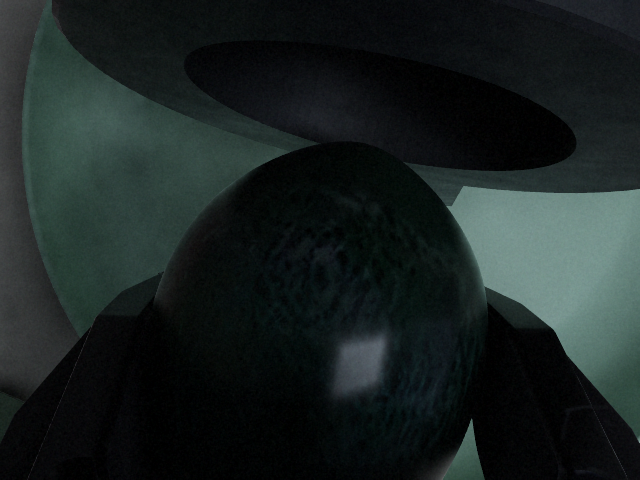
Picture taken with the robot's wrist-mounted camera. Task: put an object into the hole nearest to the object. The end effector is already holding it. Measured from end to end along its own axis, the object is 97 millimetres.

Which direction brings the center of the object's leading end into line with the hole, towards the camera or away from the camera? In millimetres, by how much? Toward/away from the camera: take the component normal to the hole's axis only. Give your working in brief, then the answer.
Leading end at [366, 143], hole at [375, 120]
Gap along the axis ≈ 1.9 mm
Pushed straight in, it lands at [368, 132]
Its miss has a component of 13.6 px away from the camera
Scale that way ≈ 1.48 px/mm
Offset = 13.6 / 1.48 = 9.2 mm
Final answer: towards, 9.2 mm

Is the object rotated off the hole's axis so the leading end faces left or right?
right

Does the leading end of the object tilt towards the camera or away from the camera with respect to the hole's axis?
towards

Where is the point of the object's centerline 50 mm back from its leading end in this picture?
[297, 418]

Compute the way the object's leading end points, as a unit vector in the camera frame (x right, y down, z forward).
[0.24, -0.96, -0.15]

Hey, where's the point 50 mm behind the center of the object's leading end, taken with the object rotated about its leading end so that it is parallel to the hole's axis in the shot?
[302, 439]
